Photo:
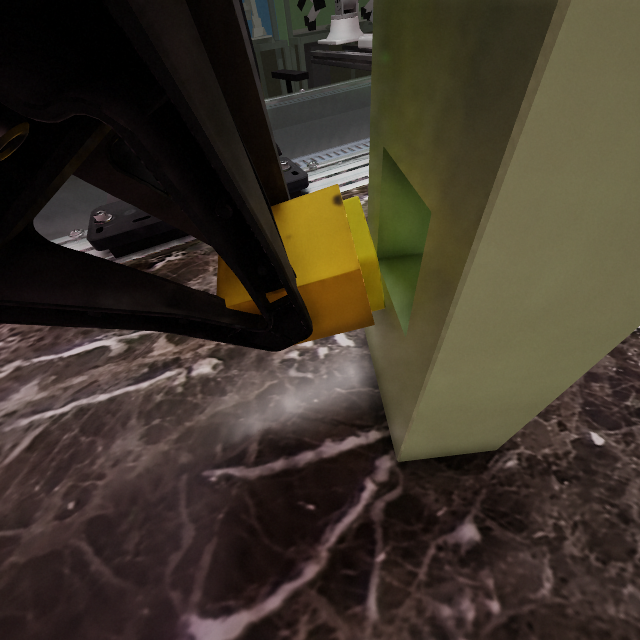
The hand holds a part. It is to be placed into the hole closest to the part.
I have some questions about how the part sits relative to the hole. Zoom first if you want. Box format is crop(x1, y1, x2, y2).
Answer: crop(170, 60, 540, 430)
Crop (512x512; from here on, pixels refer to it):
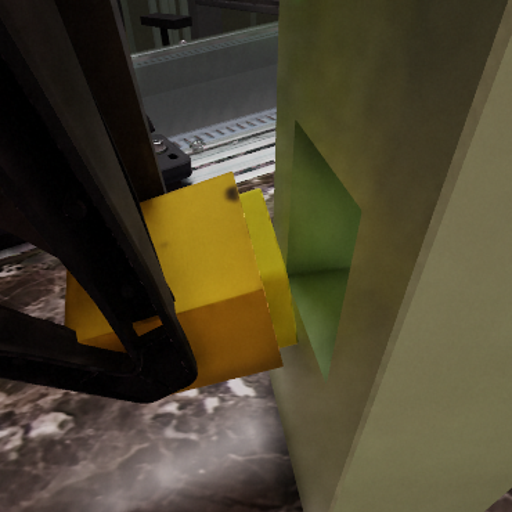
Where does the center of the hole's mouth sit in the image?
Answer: [311, 254]
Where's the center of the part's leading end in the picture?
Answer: [280, 269]
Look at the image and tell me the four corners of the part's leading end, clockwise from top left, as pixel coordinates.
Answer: [258, 180], [289, 279], [299, 348], [274, 263]
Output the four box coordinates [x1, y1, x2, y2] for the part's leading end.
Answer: [258, 180, 299, 348]
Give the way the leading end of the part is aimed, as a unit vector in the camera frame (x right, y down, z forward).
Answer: [0.95, -0.25, -0.18]
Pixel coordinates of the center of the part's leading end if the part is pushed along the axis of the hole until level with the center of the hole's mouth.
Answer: [299, 266]
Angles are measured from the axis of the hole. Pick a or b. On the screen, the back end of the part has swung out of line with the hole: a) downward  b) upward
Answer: a
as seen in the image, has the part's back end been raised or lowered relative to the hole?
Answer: it's been lowered.
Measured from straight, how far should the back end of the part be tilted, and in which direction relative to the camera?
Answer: 8°, toward the camera
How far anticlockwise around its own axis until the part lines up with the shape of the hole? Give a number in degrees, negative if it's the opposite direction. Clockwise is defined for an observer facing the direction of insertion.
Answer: 14
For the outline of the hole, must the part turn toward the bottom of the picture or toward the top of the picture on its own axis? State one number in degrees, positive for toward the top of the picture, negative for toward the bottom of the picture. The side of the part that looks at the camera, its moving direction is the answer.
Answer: 14
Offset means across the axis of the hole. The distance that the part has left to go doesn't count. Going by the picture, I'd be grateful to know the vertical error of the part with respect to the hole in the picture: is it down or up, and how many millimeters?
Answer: Down, 2.2 mm
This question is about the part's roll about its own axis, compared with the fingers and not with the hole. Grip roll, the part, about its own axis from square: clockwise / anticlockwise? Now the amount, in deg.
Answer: Clockwise, 13°
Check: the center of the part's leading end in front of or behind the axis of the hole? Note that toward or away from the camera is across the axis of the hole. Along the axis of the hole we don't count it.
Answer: Behind
